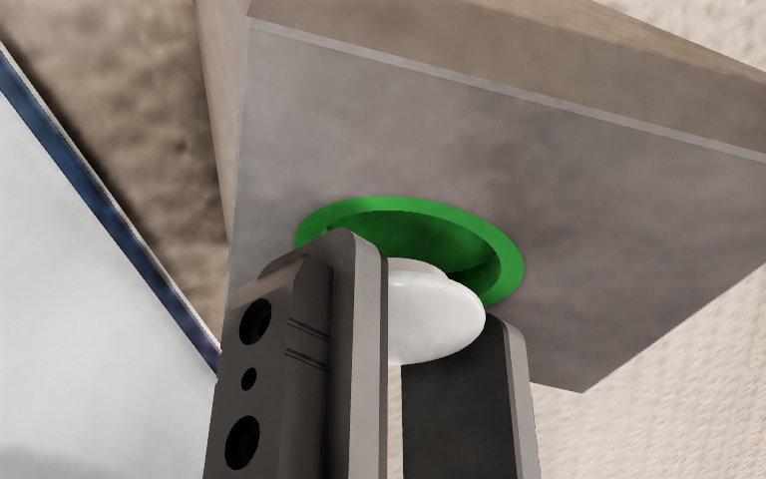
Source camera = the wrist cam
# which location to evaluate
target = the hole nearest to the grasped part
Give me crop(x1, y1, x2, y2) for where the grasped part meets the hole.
crop(220, 100, 580, 460)
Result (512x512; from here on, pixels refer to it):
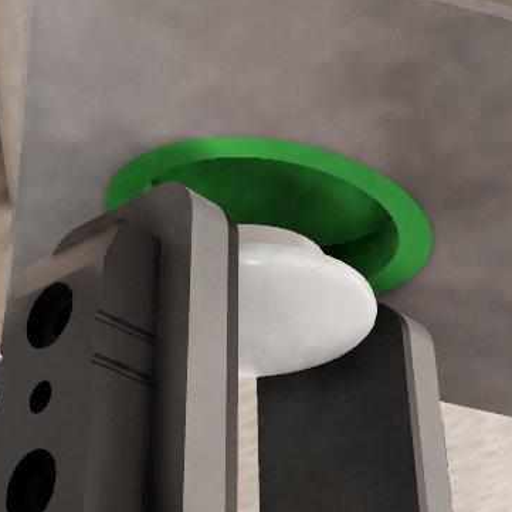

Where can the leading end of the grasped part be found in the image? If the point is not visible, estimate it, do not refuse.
[243, 268]

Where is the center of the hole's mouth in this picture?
[265, 230]

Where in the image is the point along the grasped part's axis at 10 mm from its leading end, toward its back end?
[245, 346]

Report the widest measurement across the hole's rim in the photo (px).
265 px

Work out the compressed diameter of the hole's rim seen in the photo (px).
129 px

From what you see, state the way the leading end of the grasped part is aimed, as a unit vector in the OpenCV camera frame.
[-0.01, -0.84, 0.55]

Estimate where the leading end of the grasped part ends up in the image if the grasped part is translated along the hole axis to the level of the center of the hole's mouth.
[248, 235]

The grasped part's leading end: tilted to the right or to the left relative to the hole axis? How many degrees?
Left, 9°

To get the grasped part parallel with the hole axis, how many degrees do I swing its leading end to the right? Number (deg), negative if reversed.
9

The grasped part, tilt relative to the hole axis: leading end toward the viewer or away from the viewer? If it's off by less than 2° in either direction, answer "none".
Away

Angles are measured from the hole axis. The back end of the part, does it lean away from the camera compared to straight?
No

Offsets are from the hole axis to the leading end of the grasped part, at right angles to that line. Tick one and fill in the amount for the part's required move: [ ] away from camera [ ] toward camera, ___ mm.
Toward camera, 1.6 mm

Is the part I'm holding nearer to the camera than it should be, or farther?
It's farther than it should be.
